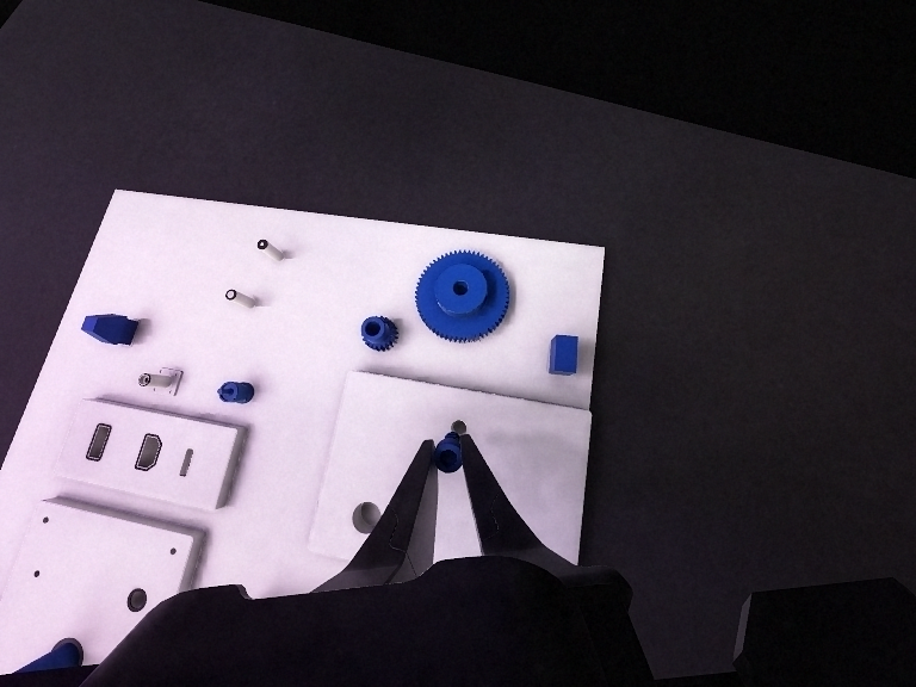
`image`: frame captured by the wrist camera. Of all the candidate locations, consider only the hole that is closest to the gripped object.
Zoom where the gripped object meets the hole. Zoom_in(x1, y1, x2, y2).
zoom_in(400, 380, 520, 500)
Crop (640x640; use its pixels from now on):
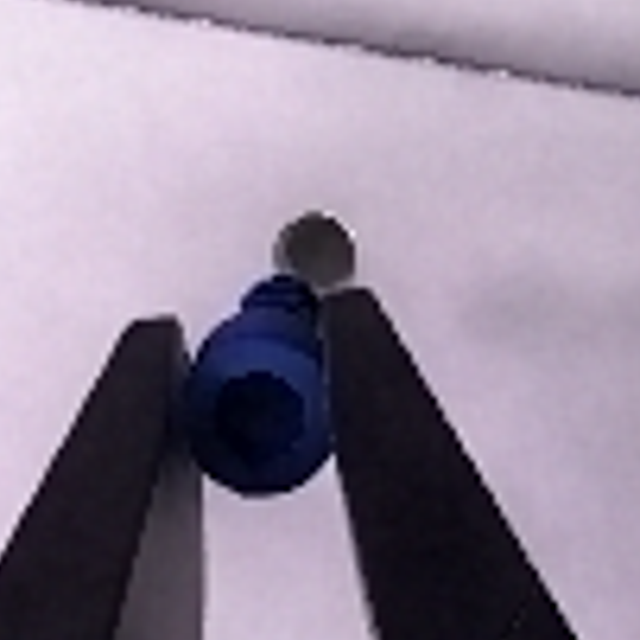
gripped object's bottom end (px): (281,317)
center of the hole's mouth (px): (314,254)
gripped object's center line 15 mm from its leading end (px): (270,365)
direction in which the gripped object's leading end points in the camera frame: [0.04, 0.02, 1.00]
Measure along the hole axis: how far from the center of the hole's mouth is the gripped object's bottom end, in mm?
Unclear when looking along the axis: roughly 17 to 38 mm. A look from the side would help.
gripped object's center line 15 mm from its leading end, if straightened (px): (265,332)
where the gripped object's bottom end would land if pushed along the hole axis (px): (306,292)
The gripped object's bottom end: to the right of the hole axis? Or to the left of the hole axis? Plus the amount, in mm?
0.9 mm left
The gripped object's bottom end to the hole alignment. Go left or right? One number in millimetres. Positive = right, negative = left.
+0.9
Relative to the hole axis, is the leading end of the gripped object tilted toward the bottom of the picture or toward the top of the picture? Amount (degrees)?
10° up
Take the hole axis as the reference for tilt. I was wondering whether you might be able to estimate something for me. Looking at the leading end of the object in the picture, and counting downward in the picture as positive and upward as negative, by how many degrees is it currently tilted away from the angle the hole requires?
-10°
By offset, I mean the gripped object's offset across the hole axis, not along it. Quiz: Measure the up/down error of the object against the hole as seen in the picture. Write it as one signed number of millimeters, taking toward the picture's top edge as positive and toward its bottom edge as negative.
-4.0 mm
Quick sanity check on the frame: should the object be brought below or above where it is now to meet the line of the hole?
Above
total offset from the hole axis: 4.1 mm
